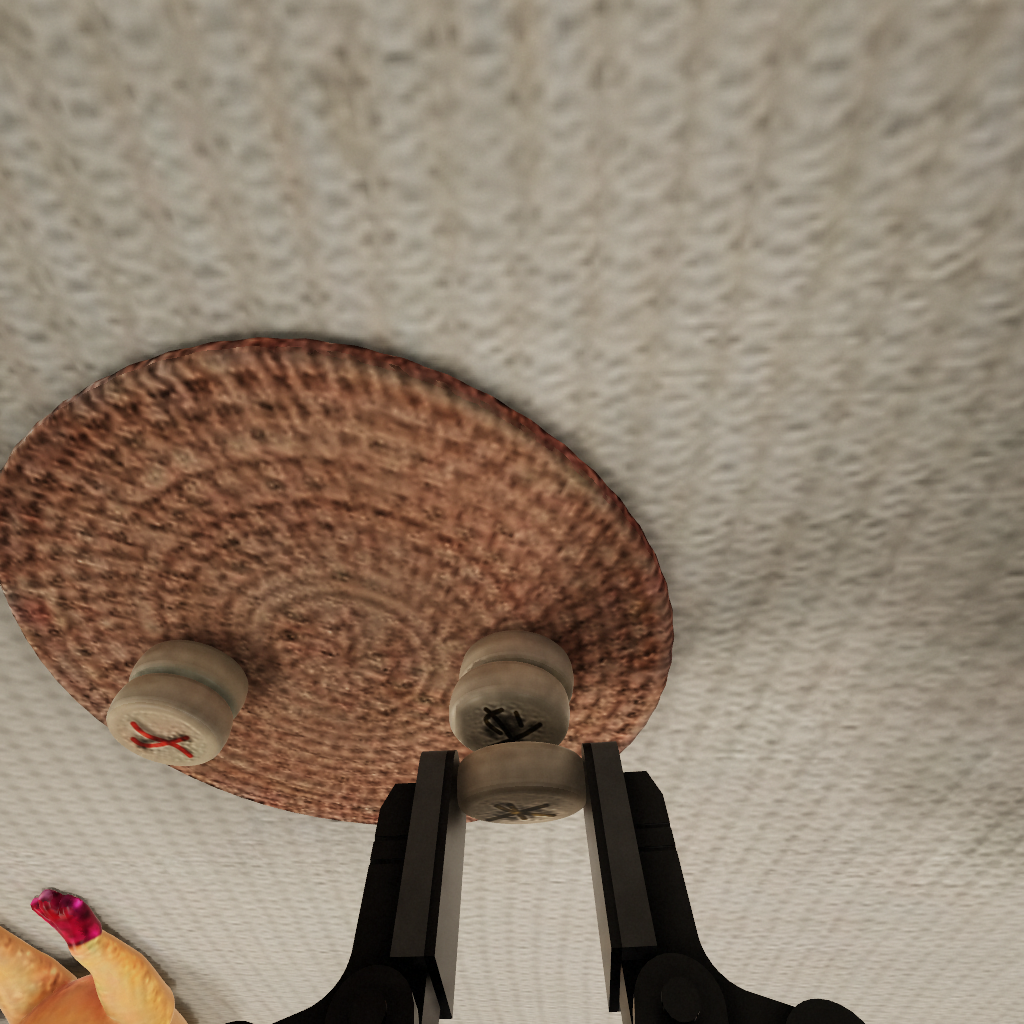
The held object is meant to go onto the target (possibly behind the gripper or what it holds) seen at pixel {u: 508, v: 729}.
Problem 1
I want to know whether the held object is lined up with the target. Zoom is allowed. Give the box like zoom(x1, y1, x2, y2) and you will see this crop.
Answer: zoom(380, 640, 620, 880)
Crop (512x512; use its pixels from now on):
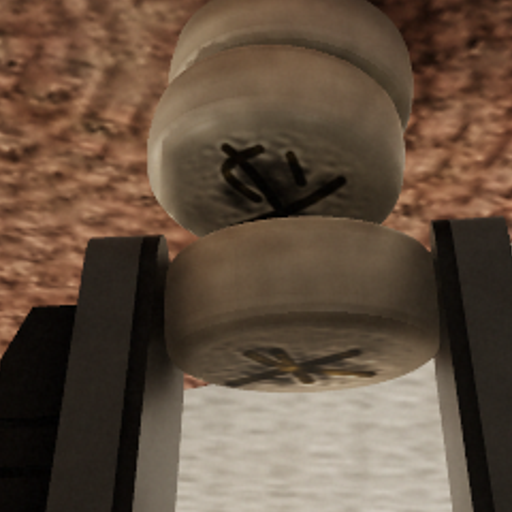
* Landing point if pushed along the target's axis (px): (303, 195)
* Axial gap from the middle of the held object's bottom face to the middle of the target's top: 7 mm
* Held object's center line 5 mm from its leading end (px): (302, 315)
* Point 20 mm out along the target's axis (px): (261, 390)
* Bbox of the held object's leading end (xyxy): [166, 210, 434, 303]
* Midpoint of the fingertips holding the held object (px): (304, 349)
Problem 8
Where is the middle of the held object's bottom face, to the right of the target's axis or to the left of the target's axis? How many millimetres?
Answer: 3 mm right
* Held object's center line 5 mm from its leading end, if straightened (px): (298, 309)
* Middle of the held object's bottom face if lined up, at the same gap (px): (269, 256)
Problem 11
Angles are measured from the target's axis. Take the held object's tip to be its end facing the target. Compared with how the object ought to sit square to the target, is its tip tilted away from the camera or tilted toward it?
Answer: Toward it
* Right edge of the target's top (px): (401, 199)
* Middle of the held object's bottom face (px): (300, 260)
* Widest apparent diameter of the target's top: 252 px
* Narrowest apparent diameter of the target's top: 149 px
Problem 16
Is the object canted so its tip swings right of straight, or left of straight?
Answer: Left
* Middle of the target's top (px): (273, 191)
